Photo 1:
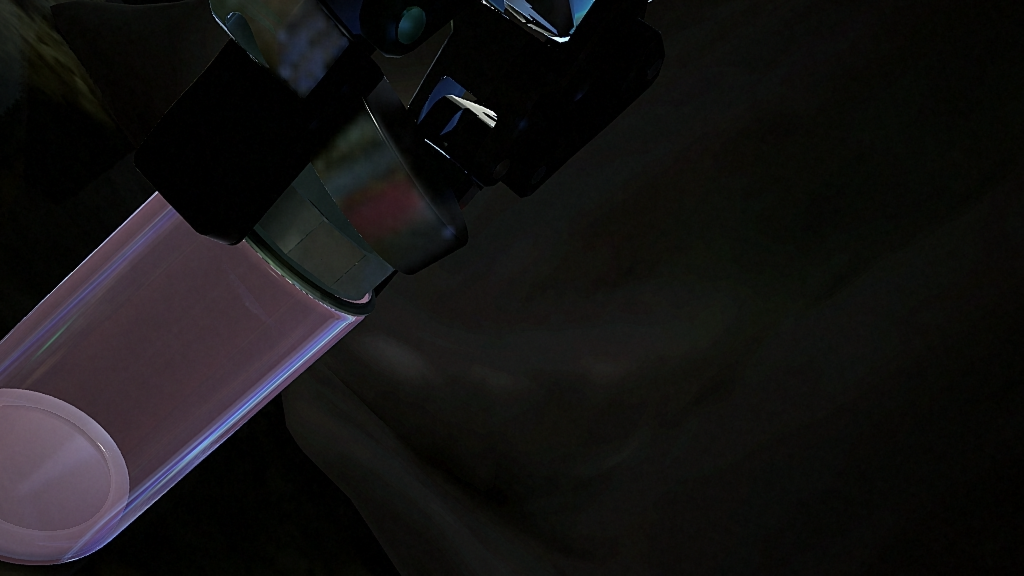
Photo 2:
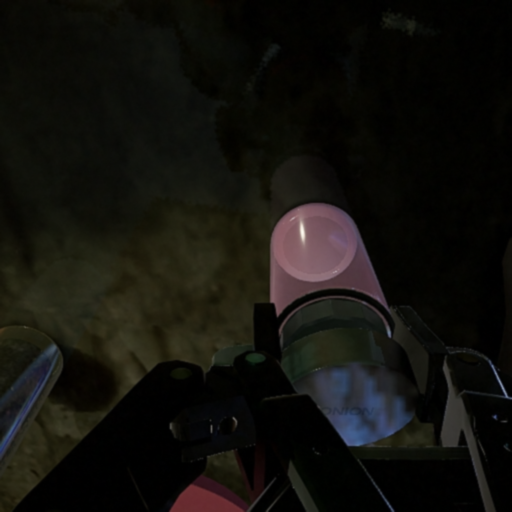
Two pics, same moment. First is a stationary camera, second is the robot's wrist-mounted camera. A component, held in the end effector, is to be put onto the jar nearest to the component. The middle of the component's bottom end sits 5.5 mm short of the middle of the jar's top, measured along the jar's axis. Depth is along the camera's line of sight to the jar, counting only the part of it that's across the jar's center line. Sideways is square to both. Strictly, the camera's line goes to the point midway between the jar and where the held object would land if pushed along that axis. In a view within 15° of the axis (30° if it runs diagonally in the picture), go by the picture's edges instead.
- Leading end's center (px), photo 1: [355, 176]
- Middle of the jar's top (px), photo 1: [334, 194]
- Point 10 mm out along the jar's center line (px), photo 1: [372, 159]
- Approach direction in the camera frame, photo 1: [-0.76, 0.64, 0.11]
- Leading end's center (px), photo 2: [339, 374]
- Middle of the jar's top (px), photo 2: [336, 362]
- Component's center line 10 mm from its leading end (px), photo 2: [344, 402]
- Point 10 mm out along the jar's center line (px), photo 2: [340, 384]
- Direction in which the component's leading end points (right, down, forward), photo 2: [-0.02, -0.63, 0.78]
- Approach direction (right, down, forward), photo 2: [0.03, -0.46, 0.89]
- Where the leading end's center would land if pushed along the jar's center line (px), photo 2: [336, 363]
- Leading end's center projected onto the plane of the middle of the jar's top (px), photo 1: [335, 195]
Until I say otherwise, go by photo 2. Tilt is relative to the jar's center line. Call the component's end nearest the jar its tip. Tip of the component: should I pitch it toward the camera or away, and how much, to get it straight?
Away, 12°
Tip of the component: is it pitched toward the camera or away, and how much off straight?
Toward, 12°
